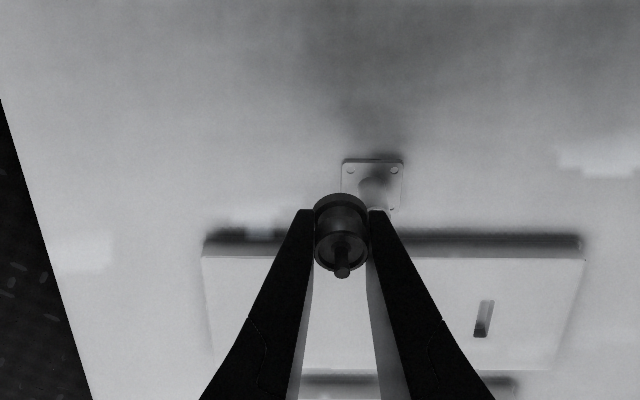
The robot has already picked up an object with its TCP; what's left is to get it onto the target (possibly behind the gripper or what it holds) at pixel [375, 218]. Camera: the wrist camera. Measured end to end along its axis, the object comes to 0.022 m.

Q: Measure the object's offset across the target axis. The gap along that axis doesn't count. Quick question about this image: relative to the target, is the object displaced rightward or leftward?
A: It's displaced leftward.
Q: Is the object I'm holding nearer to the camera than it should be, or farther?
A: It's nearer than it should be.
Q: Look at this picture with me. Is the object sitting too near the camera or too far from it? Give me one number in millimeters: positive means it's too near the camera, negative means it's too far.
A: +4.1 mm
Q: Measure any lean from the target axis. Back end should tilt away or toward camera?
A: toward
